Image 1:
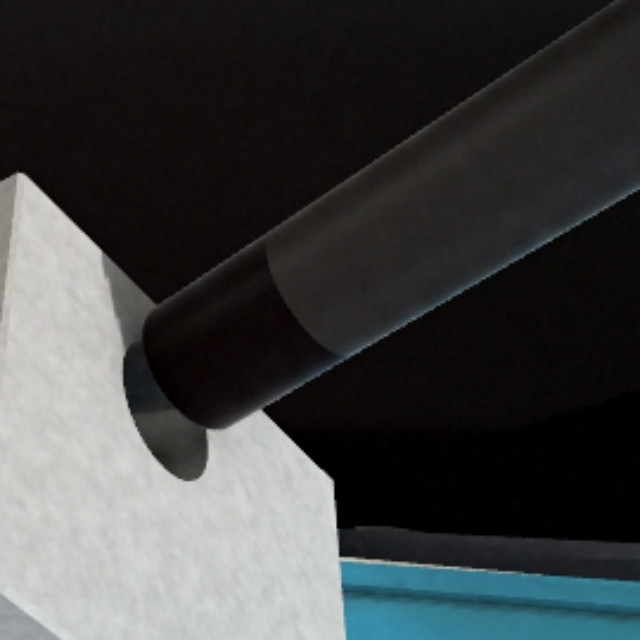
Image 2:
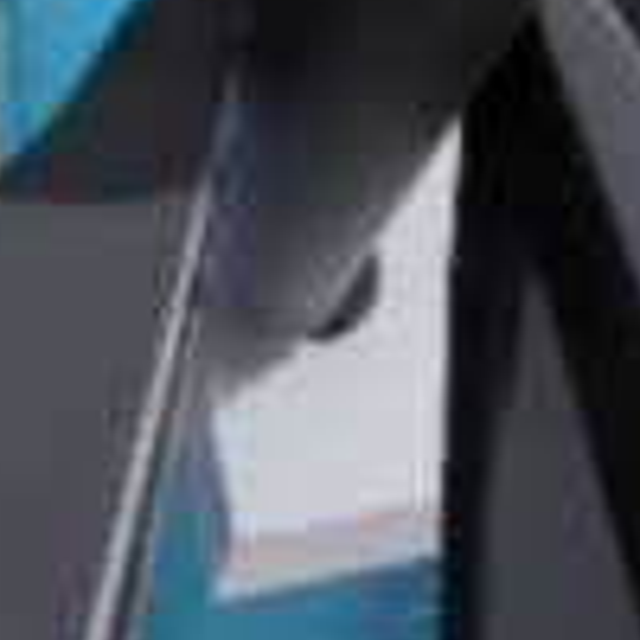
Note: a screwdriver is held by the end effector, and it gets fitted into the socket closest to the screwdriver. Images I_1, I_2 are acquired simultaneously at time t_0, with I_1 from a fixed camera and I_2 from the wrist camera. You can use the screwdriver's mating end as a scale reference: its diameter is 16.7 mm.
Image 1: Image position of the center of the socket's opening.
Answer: x=166, y=409
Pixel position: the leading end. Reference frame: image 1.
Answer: x=185, y=371
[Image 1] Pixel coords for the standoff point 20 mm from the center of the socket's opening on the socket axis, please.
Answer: x=314, y=345
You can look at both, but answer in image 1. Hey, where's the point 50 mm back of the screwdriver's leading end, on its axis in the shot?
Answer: x=552, y=142
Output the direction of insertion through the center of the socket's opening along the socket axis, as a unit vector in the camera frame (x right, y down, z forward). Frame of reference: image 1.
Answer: [-0.78, 0.40, 0.48]
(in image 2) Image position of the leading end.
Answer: x=276, y=271
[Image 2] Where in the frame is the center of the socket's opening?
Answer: x=309, y=271
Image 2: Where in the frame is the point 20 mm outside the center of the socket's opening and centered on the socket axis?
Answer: x=330, y=209
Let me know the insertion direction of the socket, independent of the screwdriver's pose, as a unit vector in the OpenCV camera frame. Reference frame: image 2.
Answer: [-0.08, 0.50, 0.86]
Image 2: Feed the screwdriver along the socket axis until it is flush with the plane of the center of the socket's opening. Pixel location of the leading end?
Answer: x=274, y=279
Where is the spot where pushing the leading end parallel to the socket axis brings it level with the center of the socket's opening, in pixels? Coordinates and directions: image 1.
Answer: x=165, y=380
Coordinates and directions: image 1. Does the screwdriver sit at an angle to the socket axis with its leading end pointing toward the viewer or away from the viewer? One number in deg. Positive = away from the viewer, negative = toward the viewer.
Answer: 3
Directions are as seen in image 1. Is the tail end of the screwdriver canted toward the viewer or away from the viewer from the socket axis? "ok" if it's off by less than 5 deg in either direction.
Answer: ok
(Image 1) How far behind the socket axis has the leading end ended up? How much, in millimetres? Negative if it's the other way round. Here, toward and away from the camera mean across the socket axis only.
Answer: 3.1
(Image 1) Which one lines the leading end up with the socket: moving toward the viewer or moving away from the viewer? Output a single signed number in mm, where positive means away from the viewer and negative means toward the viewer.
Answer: -3.1
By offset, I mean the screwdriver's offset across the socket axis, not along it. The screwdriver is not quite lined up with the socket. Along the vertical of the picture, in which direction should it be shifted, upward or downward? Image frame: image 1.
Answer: Downward
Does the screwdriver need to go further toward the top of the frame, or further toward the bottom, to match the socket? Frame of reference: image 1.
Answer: Further toward the bottom
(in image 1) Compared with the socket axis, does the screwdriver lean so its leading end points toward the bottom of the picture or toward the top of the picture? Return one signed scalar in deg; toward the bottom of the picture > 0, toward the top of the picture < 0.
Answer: 7
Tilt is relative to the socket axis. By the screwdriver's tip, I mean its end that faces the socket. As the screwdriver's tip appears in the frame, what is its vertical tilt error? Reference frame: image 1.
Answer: Tip tilted down
